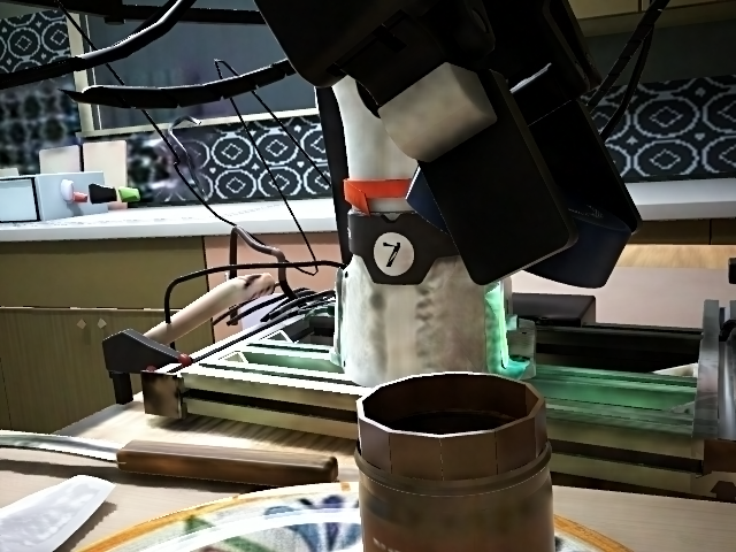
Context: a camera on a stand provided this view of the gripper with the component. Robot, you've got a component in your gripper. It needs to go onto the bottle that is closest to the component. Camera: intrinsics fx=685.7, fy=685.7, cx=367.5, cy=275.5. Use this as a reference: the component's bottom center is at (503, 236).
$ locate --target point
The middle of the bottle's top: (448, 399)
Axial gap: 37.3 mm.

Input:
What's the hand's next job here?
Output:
Swing the component's rear end 26° to the left and 7° away from the viewer, pivoting on its bottom. Move the component 15 mm to the left and 8 mm toward the viewer. Then guide it straight on.

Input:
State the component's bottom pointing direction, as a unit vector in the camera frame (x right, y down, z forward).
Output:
[-0.36, 0.88, 0.32]

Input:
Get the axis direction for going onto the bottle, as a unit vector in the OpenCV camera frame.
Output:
[0.07, 0.98, 0.16]

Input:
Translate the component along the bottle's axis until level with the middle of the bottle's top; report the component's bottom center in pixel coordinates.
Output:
(509, 387)
